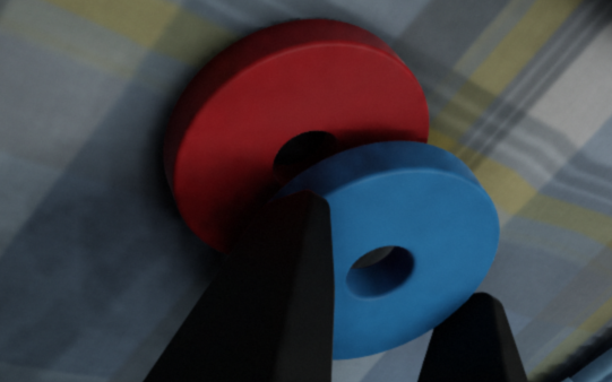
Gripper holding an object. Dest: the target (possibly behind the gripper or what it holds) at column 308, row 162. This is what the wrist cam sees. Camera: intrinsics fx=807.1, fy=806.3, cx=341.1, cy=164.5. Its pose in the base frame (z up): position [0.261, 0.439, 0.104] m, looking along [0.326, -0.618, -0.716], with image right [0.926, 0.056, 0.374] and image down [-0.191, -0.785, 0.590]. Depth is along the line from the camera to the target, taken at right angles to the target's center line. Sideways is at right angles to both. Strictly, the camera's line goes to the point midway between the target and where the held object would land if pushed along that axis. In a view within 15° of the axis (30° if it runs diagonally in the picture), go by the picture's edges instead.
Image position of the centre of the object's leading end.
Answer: (364, 241)

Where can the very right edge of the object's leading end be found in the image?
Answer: (476, 181)

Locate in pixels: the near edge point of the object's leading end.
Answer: (317, 160)

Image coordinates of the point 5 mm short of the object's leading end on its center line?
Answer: (374, 261)

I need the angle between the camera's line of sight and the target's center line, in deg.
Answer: 43

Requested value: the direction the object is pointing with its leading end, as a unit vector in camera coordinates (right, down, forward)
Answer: [-0.32, -0.61, 0.73]

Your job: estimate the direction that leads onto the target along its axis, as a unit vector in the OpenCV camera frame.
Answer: [-0.37, -0.59, 0.72]

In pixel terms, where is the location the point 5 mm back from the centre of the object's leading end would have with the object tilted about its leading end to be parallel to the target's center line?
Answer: (376, 261)

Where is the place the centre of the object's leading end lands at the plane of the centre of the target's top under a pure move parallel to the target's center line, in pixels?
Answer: (353, 223)

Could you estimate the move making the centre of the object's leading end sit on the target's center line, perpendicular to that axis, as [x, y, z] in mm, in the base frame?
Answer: [-9.0, 15.9, 0.0]

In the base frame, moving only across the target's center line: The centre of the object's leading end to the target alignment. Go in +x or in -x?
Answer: -x

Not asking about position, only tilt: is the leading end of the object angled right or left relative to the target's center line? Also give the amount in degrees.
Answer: 3° right

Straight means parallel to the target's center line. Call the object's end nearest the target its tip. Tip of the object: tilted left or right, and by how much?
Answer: Right by 3°

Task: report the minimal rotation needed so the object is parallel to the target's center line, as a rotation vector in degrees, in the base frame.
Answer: [-1, 4, 0]

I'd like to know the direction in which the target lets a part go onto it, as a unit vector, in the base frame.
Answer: [0.00, 0.00, -1.00]

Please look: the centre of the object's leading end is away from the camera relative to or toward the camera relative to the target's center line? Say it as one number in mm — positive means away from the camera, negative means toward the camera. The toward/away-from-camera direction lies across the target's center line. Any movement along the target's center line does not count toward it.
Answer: 18.2

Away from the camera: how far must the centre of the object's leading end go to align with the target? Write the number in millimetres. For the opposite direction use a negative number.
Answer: -18.2
